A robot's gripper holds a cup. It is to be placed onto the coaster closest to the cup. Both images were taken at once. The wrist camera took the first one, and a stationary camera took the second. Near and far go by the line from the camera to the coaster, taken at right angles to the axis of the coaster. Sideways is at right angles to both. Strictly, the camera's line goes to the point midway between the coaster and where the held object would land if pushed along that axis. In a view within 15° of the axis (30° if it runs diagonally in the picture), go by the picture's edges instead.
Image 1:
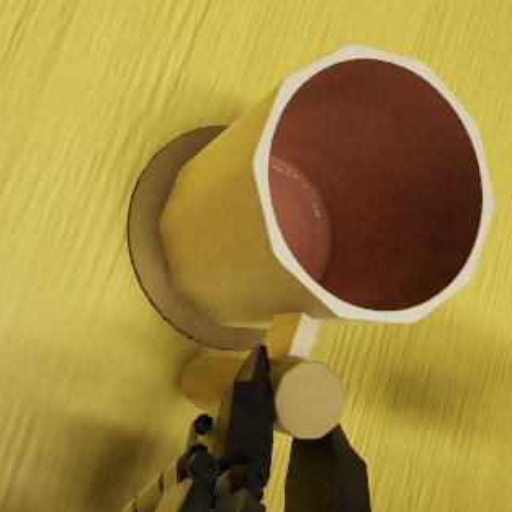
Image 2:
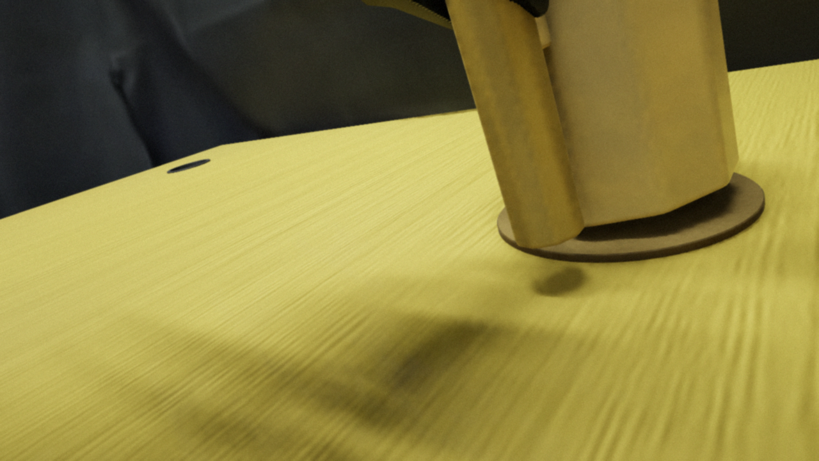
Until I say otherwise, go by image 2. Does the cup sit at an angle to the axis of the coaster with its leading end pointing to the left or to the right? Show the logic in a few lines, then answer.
Leading end at (621, 183)
50 mm back along its center line: (595, 61)
If it were straight, that would be at (608, 57)
The difference has a component of 13.4 px to the left
At about 2.87 px/mm, that's 13.4 / 2.87 = 4.7 mm
Its back end leans asin(4.7 / 50) = 5° that way, so its leading end points to the right
Answer: right
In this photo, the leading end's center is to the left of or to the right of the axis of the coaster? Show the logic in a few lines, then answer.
Leading end at (621, 183), coaster at (617, 201)
Gap along the axis ≈ 8.1 mm
Pushed straight on, it lands at (623, 201)
Its miss has a component of 5.7 px to the right
Scale that way ≈ 2.6 px/mm
Offset = 5.7 / 2.6 = 2.2 mm
Answer: right
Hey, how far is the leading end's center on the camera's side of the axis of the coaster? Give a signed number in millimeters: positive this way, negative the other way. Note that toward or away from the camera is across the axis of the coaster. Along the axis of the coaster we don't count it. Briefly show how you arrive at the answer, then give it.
Image 2: leading end at (621, 183), coaster at (617, 201)
Image 1: leading end at (252, 236), coaster at (239, 237)
Let g be the gap along the axis, d the offset away from image 2's camera, and s the offset to the right in image 2
s ≈ 2.2 mm
In image 2 it looks 7.4 mm out along the axis: 0.94 g + 0.34 d = 7.4
In image 1 it looks 1.3 mm across the axis (down is positive): -0.91 d + 0.41 s = 1.3
Solving: g = 8.0 mm, d = -0.4 mm
Answer: 0.4
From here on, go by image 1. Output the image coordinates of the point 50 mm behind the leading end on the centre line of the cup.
(303, 216)
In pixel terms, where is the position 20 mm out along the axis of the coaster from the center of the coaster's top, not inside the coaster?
(260, 230)
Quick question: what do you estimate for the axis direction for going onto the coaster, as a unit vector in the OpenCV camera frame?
[-0.49, 0.04, 0.87]
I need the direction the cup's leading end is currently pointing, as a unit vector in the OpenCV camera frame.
[-0.40, 0.02, 0.91]
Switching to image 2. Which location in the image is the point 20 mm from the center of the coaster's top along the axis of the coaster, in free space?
(612, 155)
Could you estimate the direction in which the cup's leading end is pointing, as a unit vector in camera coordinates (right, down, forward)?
[0.33, 0.89, 0.31]
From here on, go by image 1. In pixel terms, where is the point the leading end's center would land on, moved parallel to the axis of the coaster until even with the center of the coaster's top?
(243, 239)
